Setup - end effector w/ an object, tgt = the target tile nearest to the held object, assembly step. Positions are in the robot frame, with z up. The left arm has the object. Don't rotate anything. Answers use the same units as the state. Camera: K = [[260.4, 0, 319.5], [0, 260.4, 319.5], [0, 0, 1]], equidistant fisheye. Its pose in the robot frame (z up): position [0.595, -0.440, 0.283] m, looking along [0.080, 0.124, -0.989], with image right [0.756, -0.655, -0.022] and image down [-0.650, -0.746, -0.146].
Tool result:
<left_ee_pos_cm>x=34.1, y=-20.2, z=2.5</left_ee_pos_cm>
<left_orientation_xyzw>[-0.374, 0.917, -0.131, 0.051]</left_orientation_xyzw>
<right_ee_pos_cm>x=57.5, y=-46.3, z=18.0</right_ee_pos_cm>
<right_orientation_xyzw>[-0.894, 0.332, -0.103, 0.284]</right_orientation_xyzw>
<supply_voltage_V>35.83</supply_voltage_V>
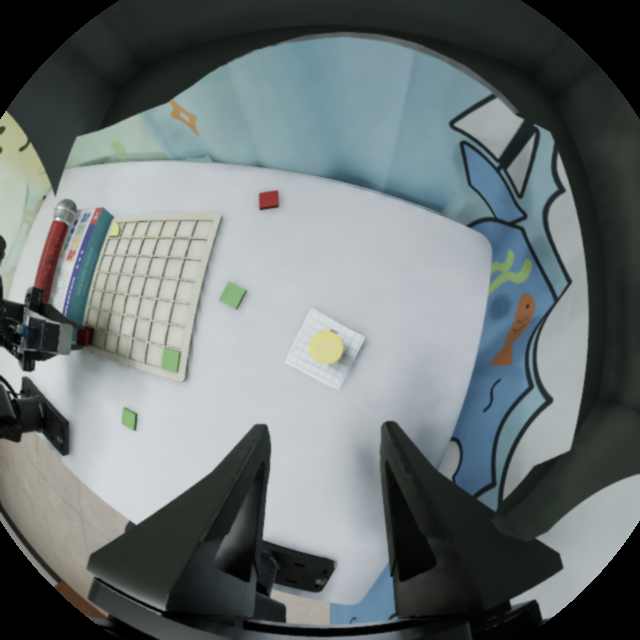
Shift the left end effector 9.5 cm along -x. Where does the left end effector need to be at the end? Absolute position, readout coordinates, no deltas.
x=24.6, y=-20.2, z=2.5
